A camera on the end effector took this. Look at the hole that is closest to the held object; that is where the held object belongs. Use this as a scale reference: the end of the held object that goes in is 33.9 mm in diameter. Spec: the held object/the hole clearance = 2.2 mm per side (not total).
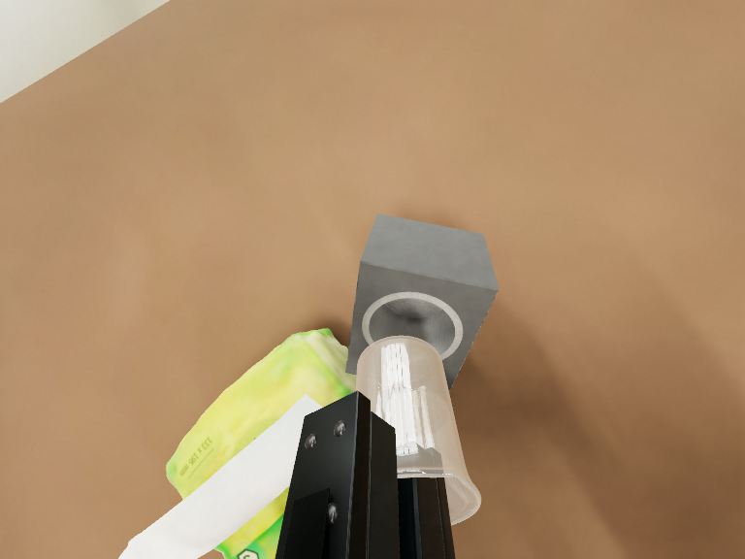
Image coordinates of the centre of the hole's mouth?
(411, 331)

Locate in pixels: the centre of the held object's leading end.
(399, 361)

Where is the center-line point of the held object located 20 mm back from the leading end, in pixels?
(402, 405)

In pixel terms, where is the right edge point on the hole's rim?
(454, 337)

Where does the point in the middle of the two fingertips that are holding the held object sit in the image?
(375, 447)

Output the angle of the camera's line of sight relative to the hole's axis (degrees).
44 degrees

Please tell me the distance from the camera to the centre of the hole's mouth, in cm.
14.2 cm

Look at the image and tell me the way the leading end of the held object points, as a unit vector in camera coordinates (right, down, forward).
[0.01, -0.57, 0.82]

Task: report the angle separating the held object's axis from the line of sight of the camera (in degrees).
50 degrees

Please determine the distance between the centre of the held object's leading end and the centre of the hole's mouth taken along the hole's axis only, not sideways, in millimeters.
16.6 mm

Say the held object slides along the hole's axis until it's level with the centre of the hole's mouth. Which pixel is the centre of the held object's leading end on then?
(402, 332)

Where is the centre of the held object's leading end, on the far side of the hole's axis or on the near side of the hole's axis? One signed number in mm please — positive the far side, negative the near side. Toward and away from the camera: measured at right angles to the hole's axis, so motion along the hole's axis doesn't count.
0.9

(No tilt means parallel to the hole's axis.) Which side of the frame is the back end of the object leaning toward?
Right

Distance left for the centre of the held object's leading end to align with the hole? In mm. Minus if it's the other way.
-3.8

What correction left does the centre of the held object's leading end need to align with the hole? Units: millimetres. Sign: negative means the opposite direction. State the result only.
-3.8

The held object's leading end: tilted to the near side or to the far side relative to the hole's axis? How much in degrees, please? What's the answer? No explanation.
0 degrees
